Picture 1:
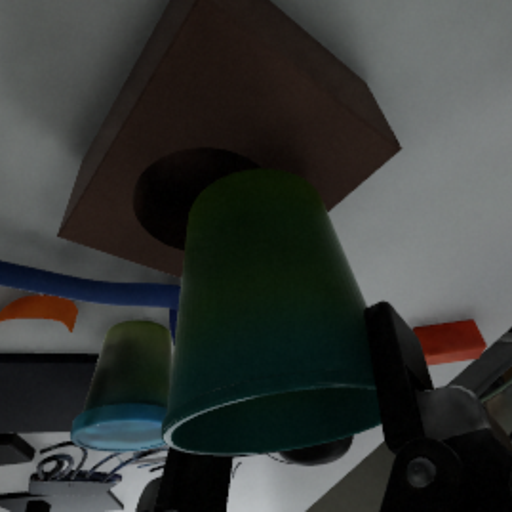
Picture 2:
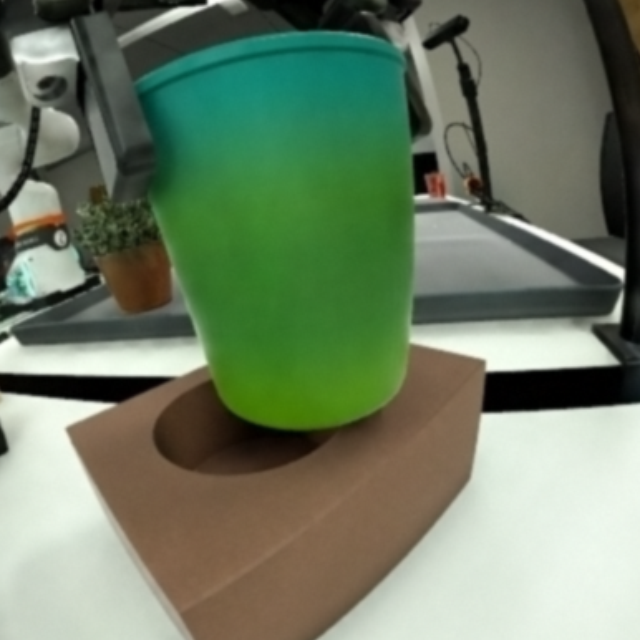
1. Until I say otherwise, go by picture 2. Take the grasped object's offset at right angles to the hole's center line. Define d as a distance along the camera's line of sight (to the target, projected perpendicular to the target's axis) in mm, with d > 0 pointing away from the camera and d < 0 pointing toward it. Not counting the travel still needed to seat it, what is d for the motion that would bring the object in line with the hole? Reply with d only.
2.7

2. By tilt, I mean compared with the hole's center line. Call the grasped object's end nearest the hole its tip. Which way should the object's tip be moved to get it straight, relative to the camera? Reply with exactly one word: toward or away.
toward

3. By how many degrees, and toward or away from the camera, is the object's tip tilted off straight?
4 degrees, away from the camera.

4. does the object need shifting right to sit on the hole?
no

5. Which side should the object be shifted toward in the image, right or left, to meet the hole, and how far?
Left, 19.3 mm
